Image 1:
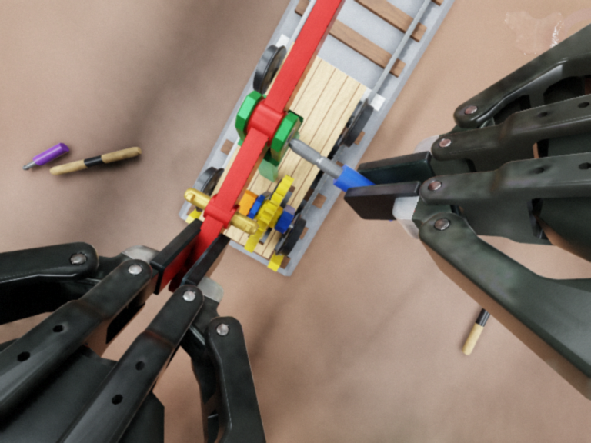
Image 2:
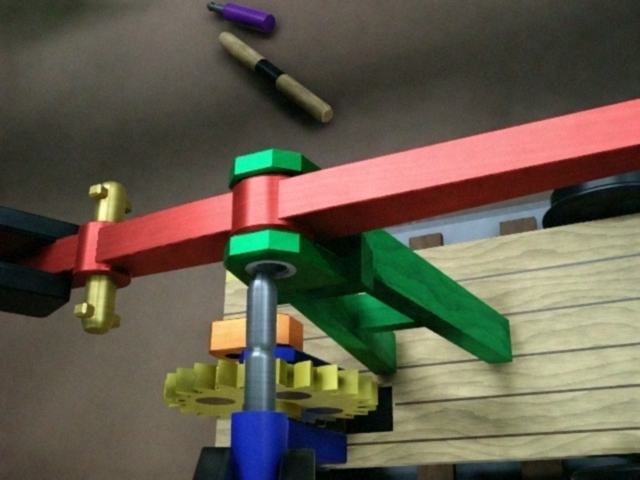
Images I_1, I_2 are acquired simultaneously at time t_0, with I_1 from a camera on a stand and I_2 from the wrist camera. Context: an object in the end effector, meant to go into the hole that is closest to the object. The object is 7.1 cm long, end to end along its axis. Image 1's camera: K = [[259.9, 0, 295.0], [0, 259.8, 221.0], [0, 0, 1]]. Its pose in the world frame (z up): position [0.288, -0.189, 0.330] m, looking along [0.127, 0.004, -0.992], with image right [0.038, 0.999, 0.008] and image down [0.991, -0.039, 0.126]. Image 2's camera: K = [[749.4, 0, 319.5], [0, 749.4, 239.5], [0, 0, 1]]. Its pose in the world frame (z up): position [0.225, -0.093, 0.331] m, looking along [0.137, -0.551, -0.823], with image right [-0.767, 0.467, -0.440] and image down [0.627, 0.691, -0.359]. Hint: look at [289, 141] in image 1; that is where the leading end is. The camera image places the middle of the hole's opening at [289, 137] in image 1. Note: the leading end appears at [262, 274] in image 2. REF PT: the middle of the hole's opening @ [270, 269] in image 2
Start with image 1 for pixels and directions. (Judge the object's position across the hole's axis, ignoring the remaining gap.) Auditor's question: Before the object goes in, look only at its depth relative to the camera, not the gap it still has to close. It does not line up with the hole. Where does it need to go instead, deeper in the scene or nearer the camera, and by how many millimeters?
Deeper in the scene, 1 mm
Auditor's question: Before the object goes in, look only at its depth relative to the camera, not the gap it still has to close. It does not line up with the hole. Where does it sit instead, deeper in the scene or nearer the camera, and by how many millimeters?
Nearer the camera, 1 mm
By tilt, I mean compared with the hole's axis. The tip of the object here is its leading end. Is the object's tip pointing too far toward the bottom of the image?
No
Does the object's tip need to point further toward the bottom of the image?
Yes
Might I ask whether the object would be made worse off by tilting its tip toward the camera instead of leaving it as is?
Yes
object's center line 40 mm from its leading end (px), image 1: [352, 182]
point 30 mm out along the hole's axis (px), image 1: [338, 166]
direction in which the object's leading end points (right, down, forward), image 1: [-0.84, -0.51, -0.18]
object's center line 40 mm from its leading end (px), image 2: [259, 453]
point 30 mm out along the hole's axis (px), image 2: [266, 398]
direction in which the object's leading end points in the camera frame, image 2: [0.00, -0.96, 0.29]
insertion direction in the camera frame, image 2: [0.01, -0.92, 0.39]
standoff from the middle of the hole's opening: 1 mm
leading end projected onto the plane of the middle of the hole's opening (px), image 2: [262, 269]
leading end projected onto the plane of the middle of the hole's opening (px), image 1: [287, 140]
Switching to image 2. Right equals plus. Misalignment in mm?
-2 mm
